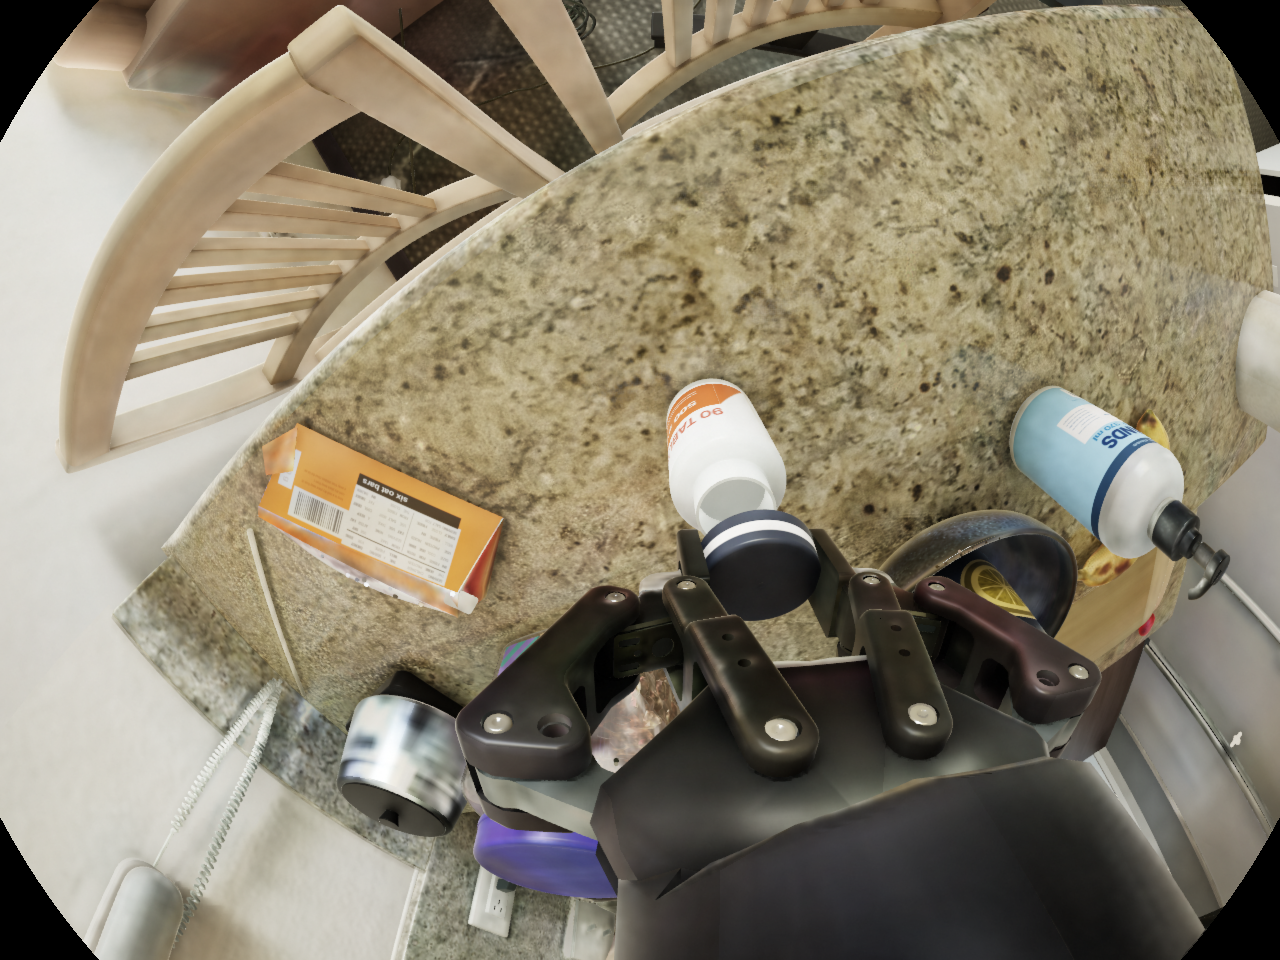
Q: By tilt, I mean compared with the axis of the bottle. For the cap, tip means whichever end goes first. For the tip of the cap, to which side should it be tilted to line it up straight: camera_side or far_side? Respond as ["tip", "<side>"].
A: ["tip", "far_side"]
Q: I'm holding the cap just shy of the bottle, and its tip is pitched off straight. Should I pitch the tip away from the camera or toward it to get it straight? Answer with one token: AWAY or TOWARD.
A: AWAY
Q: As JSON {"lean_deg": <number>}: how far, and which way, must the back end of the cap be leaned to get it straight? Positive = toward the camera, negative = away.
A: {"lean_deg": 9.4}
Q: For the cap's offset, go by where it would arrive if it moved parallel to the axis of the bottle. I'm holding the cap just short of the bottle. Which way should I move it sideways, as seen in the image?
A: Left.
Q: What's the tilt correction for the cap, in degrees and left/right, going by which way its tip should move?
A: 3.3° left
